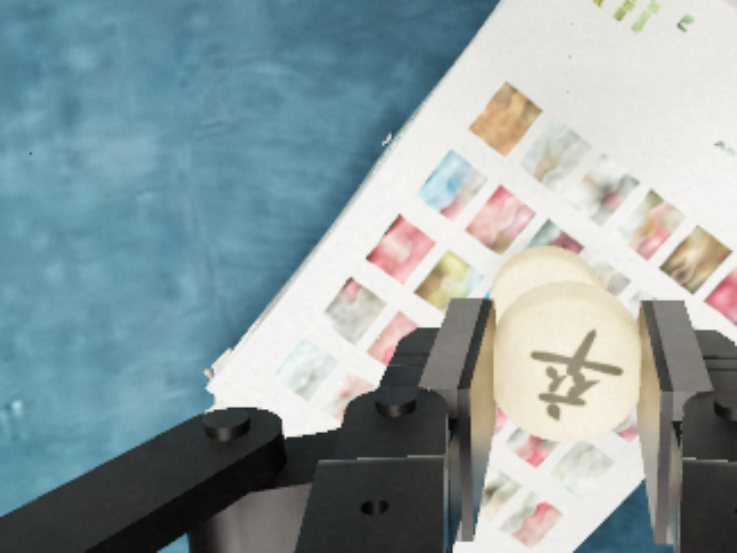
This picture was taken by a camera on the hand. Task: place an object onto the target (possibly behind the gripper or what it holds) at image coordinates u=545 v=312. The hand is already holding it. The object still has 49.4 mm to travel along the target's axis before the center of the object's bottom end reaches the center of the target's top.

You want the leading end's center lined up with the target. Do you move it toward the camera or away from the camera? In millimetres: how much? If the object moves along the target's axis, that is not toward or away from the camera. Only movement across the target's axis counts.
Away, 12 mm

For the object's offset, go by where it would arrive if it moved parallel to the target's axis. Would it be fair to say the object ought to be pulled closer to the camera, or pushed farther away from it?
pushed
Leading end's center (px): [567, 349]
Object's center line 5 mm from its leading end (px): [566, 361]
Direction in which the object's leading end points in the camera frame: [0.03, -0.34, 0.94]
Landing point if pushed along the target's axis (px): [569, 259]
